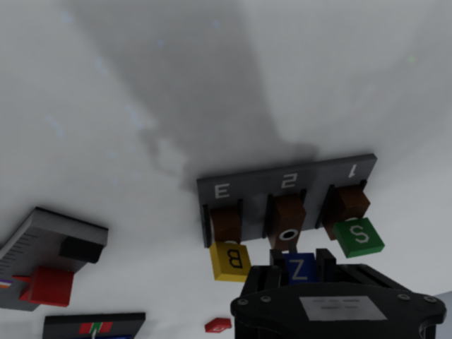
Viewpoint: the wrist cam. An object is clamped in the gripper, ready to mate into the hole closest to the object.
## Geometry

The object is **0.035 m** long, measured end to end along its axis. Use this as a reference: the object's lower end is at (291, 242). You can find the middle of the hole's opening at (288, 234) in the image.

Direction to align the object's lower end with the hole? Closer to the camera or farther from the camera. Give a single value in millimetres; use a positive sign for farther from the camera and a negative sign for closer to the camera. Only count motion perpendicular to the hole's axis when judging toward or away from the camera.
-2.1
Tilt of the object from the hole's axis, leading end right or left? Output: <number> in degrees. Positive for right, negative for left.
9
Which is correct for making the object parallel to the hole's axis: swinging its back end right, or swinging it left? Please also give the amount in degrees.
Right, 9°
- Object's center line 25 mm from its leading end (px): (297, 275)
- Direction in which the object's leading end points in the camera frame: [-0.01, -0.71, 0.71]
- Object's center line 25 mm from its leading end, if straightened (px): (303, 275)
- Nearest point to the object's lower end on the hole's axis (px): (291, 240)
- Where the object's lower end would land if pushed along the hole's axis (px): (288, 236)
